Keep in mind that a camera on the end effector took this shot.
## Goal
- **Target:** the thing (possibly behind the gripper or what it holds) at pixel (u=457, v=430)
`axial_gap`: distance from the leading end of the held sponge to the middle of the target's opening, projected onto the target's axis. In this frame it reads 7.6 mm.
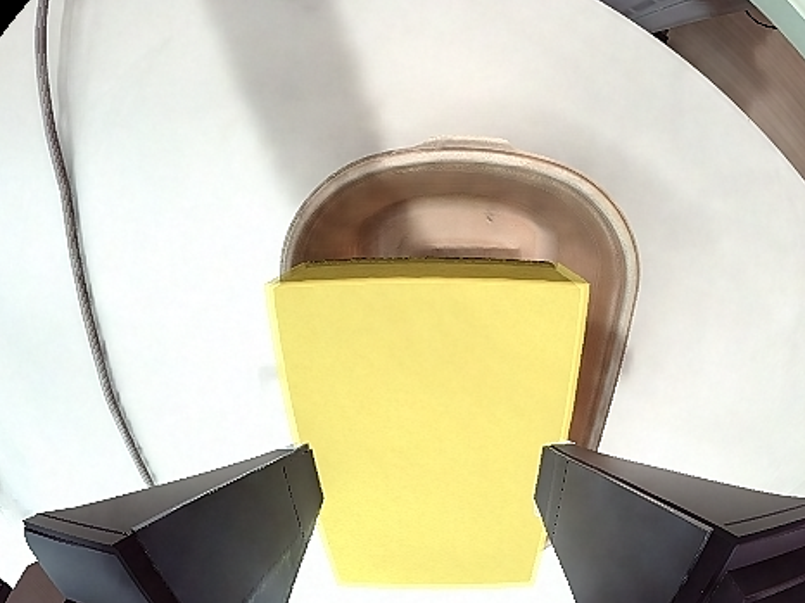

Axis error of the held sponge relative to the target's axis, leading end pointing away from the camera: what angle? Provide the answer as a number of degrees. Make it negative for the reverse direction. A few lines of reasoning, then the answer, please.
Leading end at x=433, y=416
30 mm back along its center line: x=431, y=475
If it were straight, that would be at x=431, y=481
The difference has a component of 5.8 px towards the camera
At about 2.63 px/mm, that's 5.8 / 2.63 = 2.2 mm
Its rear end leans asin(2.2 / 30) = 4° that way, so its leading end points away from the camera
So: 4

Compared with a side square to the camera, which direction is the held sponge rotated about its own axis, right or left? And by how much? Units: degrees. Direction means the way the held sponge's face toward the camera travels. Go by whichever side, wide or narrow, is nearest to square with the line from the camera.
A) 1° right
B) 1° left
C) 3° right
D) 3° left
D

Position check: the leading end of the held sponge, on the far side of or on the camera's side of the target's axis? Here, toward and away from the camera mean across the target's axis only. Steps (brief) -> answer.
Leading end at x=433, y=416, target at x=457, y=430
Gap along the axis ≈ 7.6 mm
Pushed straight in, it lands at x=434, y=403
Its miss has a component of 26.9 px towards the camera
Scale that way ≈ 2.29 px/mm
Offset = 26.9 / 2.29 = 11.7 mm
So: camera's side
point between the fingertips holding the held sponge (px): x=429, y=443
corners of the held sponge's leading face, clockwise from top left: x=310, y=258, x=554, y=258, x=521, y=522, x=350, y=522
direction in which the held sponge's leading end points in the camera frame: [-0.04, -0.45, 0.89]
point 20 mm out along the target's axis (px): x=458, y=468
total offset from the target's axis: 14.3 mm
